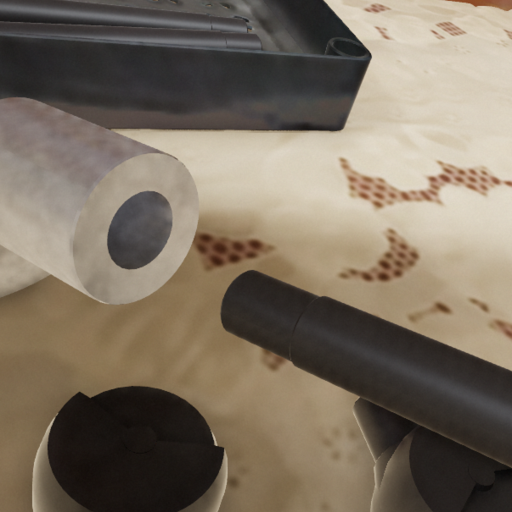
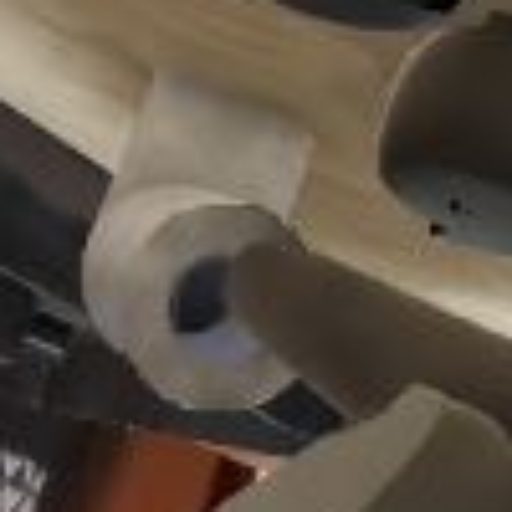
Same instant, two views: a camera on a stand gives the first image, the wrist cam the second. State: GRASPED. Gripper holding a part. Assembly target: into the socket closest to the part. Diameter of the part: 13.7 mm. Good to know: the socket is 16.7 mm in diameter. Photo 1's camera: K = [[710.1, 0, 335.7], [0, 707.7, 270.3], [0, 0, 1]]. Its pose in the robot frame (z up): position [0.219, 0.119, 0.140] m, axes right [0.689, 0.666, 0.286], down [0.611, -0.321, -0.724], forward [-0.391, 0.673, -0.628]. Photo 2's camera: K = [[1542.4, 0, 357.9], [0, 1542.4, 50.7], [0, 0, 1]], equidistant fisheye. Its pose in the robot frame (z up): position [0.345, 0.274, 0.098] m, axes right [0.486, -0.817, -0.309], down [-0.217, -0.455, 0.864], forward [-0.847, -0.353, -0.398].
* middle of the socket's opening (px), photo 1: (141, 230)
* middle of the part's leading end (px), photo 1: (240, 300)
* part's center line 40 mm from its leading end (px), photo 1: (430, 382)
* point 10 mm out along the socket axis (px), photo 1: (176, 247)
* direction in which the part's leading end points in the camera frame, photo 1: [-0.84, -0.32, 0.45]
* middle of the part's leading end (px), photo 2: (269, 286)
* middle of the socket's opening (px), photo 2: (222, 307)
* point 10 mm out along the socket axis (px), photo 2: (236, 316)
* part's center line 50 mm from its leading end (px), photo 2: (360, 344)
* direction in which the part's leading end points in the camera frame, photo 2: [-0.24, 0.03, 0.97]
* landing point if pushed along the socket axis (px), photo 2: (229, 266)
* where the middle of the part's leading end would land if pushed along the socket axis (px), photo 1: (149, 254)
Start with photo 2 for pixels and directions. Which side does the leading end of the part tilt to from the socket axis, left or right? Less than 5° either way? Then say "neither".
neither
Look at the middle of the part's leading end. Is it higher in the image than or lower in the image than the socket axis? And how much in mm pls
higher, 6 mm
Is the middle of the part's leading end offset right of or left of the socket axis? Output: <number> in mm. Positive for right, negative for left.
1
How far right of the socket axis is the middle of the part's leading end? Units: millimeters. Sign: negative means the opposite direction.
1
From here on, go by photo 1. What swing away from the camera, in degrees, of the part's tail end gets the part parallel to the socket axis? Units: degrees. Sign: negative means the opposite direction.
-1.1
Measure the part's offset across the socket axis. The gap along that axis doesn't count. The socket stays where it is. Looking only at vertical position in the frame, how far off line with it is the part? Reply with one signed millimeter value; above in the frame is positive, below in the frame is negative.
-4 mm
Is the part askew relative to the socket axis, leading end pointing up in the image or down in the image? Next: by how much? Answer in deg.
down, 2.9°
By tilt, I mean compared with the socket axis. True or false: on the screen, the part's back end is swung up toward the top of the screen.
True
